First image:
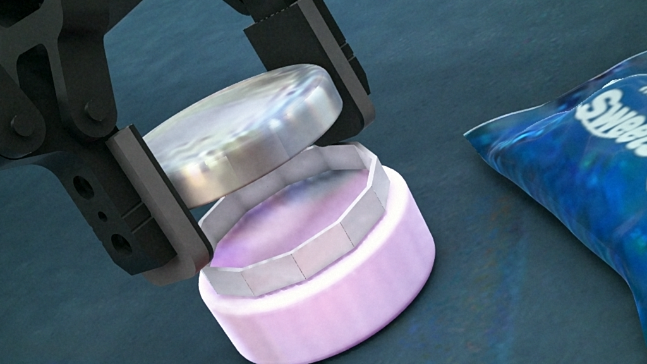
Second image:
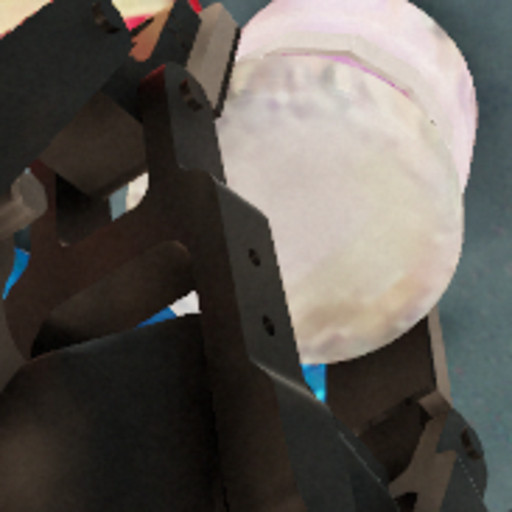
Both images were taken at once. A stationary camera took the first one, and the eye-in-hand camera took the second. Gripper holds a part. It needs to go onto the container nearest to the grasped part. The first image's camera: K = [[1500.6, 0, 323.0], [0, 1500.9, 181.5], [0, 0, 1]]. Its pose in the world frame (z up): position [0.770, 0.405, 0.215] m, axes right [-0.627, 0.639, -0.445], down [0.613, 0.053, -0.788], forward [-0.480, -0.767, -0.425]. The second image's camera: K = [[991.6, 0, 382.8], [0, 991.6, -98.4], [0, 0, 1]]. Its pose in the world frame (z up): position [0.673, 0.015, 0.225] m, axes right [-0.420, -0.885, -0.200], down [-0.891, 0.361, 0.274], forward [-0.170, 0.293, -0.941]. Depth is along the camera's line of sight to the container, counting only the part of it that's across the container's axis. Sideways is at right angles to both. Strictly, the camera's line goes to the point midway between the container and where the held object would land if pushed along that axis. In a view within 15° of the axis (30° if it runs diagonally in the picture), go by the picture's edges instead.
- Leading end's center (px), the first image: (234, 156)
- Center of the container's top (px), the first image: (282, 203)
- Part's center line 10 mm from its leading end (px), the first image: (216, 121)
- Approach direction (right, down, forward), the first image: [0.45, 0.79, 0.43]
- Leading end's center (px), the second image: (298, 199)
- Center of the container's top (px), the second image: (320, 168)
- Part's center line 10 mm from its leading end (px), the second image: (290, 233)
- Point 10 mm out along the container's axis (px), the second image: (307, 195)
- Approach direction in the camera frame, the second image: [0.20, -0.27, 0.94]
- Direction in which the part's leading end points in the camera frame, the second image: [0.06, -0.33, 0.94]
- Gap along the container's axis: 17.8 mm
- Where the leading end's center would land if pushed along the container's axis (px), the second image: (323, 150)
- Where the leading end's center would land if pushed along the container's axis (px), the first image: (267, 211)

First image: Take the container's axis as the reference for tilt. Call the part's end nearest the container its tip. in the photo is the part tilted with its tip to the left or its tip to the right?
left

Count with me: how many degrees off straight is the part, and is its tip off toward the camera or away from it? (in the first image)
8 degrees, toward the camera.
